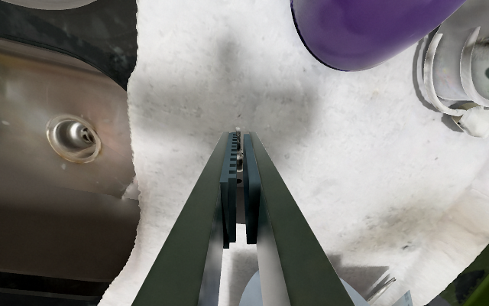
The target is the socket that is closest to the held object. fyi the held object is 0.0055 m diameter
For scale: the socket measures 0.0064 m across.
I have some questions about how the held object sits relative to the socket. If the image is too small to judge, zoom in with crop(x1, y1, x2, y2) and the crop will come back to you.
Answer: crop(190, 100, 310, 220)
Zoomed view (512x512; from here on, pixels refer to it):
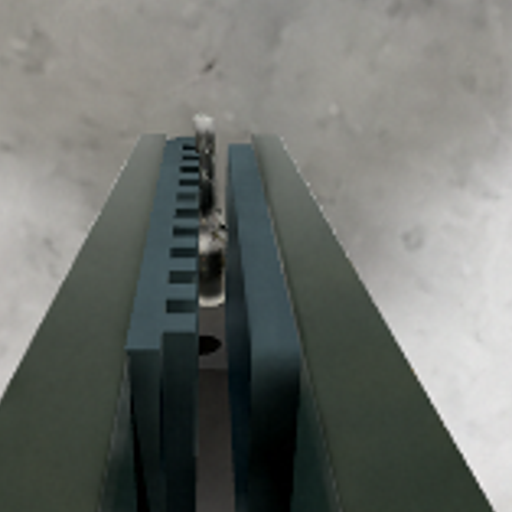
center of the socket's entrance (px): (199, 344)
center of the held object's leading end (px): (208, 295)
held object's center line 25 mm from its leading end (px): (204, 130)
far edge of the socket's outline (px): (199, 334)
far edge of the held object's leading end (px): (207, 281)
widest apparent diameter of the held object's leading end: 42 px
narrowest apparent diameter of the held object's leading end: 29 px
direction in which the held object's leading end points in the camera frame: [0.00, 0.79, 0.61]
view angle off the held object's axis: 46.4°
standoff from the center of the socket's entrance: 10.9 mm
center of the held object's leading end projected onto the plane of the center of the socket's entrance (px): (212, 367)
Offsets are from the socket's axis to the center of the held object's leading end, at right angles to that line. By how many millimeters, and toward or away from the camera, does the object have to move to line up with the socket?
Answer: 7.0 mm away from the camera.
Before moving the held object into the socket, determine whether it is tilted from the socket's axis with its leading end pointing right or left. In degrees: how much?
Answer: left, 0.9°
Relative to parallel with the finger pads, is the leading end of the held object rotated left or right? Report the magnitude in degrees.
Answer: right, 1.6°
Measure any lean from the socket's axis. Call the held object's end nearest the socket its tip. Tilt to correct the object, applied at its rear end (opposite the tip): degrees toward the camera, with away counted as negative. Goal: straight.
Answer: -20.1°
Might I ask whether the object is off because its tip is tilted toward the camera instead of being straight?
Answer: No
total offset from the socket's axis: 7.2 mm
